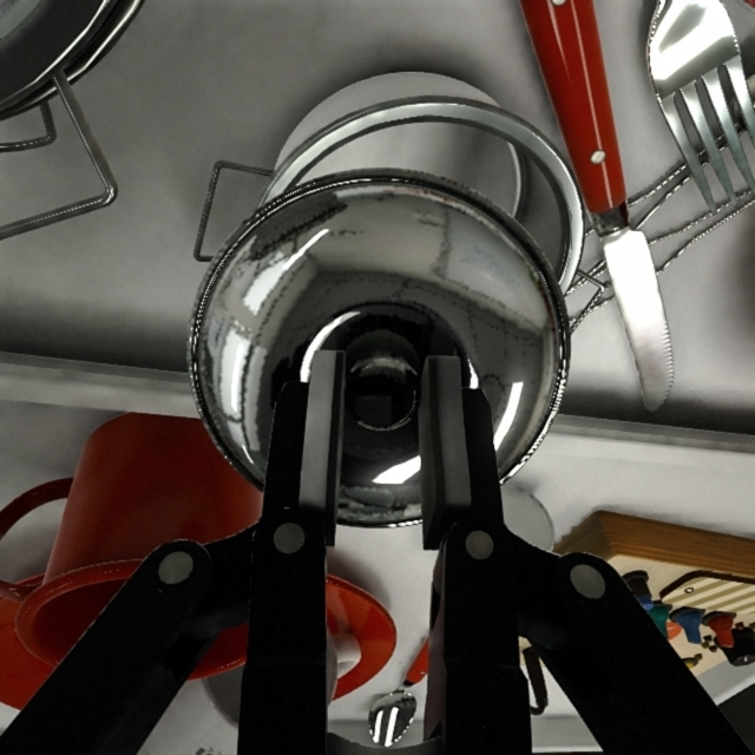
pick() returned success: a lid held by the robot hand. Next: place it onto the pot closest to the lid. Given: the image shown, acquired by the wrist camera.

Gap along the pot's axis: 39 mm
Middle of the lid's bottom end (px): (379, 365)
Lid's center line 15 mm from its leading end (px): (382, 389)
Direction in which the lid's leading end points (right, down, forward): [-0.03, -0.38, 0.92]
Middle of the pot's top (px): (417, 270)

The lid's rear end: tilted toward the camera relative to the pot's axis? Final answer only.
Yes

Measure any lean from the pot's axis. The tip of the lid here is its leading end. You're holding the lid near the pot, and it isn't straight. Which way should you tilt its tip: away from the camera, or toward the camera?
toward
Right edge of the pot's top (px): (587, 235)
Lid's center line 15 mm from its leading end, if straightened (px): (386, 410)
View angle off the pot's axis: 37°
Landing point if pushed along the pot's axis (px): (366, 274)
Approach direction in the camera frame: [-0.10, -0.70, 0.70]
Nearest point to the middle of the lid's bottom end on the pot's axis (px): (439, 360)
